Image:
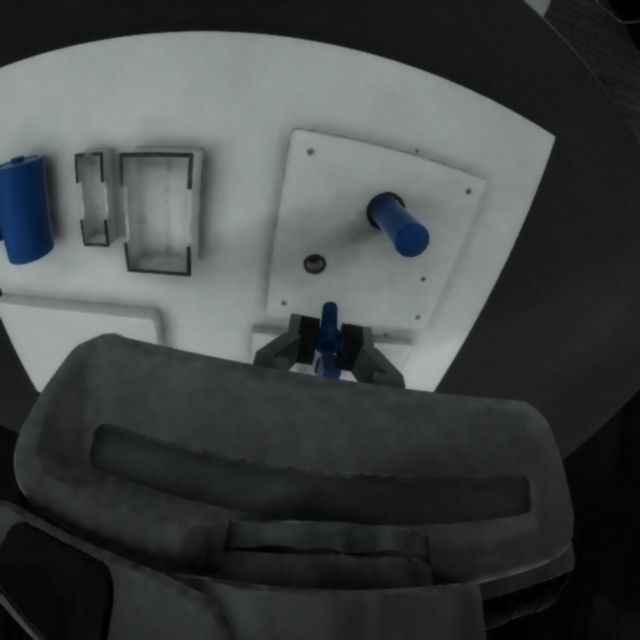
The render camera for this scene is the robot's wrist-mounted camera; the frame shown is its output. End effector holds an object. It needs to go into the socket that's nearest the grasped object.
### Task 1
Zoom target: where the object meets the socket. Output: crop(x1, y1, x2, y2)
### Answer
crop(260, 250, 380, 370)
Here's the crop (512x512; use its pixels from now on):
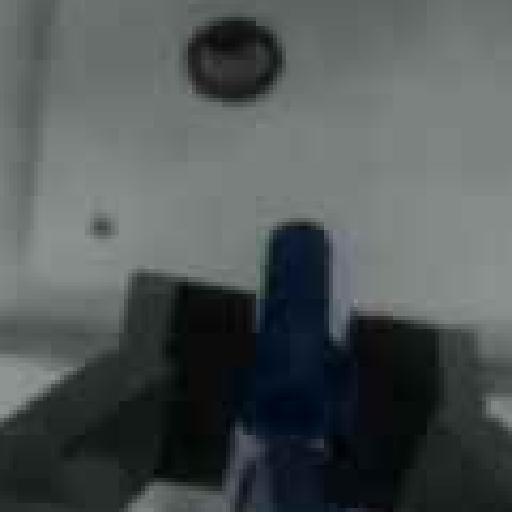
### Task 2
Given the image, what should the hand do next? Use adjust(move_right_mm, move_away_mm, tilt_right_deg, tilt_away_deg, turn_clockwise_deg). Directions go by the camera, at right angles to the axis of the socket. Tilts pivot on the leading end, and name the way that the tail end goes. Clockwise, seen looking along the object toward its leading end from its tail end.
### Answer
adjust(-3.7, -17.7, 10, -4, 0)
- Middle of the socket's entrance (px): (234, 61)
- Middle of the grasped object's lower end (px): (299, 245)
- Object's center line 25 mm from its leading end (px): (291, 389)
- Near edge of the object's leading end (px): (294, 220)
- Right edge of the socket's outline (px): (267, 54)
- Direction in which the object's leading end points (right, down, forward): [0.06, -0.69, 0.72]
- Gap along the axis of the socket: 19 mm
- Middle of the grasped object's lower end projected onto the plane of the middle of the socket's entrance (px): (282, 165)
